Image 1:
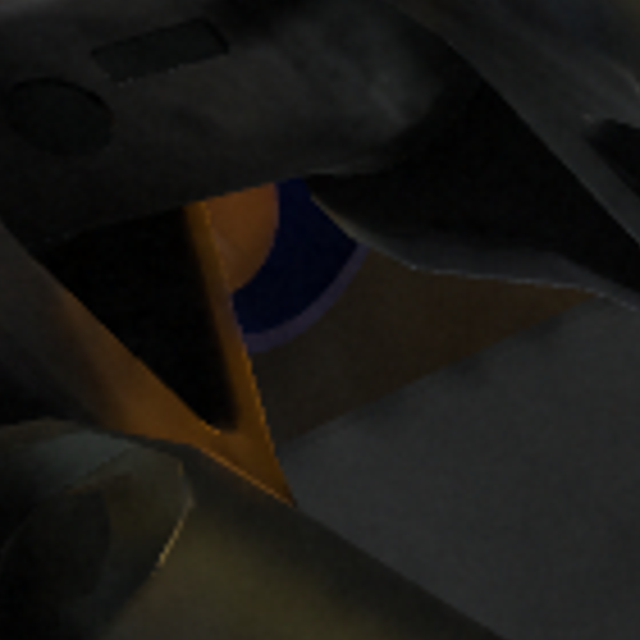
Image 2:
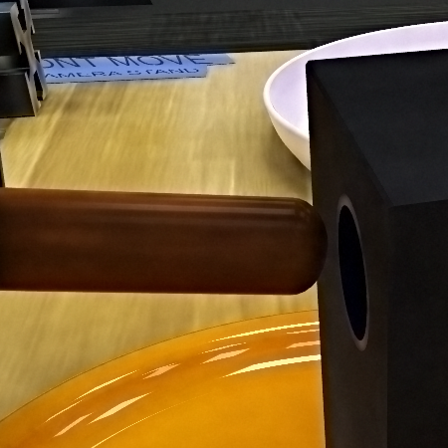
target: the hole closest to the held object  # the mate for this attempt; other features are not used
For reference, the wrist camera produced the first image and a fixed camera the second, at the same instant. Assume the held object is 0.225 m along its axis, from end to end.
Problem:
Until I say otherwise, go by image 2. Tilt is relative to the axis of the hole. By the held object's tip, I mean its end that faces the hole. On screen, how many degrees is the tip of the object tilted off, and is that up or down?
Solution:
10°, down
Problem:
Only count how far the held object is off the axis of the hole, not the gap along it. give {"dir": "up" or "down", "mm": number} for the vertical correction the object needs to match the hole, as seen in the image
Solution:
{"dir": "down", "mm": 4.0}
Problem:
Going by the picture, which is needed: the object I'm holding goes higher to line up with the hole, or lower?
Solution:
lower
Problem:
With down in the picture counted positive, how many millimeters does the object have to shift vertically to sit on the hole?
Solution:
4.0 mm
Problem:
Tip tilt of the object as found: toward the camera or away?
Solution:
As found, the tip is tilted 4° toward the camera.
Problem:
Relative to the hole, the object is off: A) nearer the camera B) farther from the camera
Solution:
A
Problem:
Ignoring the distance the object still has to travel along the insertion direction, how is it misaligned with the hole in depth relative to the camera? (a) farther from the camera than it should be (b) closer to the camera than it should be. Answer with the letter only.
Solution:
b
